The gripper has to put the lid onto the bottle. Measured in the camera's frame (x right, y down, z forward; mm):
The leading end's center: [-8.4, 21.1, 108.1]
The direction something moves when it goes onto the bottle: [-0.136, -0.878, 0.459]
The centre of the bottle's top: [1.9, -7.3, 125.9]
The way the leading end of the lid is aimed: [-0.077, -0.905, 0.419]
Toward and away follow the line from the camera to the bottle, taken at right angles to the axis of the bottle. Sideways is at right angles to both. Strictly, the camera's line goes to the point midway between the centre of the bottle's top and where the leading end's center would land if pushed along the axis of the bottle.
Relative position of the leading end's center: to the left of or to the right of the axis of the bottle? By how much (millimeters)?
14.7 mm left
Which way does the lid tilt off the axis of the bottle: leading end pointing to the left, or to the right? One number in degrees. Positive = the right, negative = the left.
3
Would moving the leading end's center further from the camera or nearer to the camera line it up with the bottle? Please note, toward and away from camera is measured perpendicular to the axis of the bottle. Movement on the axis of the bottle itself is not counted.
further
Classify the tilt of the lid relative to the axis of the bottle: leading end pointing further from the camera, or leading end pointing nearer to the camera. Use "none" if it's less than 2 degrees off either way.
nearer
